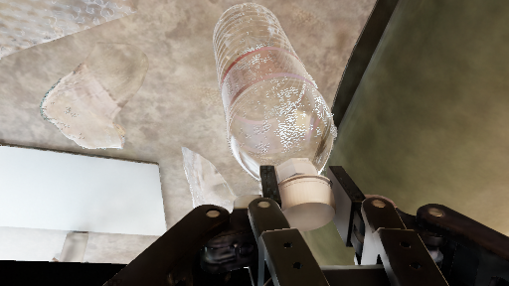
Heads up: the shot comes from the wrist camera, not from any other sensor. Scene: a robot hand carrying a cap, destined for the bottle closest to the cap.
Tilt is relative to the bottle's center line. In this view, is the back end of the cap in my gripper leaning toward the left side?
Yes
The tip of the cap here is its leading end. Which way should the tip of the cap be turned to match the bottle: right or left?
Left
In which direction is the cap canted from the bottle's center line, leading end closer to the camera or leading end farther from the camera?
closer
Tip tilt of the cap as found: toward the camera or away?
As found, the tip is tilted 6° toward the camera.
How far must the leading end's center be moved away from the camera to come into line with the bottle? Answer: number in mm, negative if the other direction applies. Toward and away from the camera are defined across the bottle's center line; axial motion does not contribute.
10.7
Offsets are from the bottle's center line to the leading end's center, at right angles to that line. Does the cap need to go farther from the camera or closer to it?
Farther from the camera, by 10.7 mm.
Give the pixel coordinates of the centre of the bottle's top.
[298, 188]
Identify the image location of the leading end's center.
[301, 192]
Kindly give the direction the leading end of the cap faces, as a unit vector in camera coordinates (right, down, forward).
[-0.09, -0.74, 0.66]
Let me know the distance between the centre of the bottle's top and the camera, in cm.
18.3 cm
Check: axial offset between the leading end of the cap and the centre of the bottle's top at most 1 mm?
no
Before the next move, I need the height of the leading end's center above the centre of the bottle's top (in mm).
11.2
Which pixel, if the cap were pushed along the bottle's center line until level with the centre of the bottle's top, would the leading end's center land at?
[296, 175]
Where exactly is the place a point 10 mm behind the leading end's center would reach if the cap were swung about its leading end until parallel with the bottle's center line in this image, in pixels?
[307, 208]
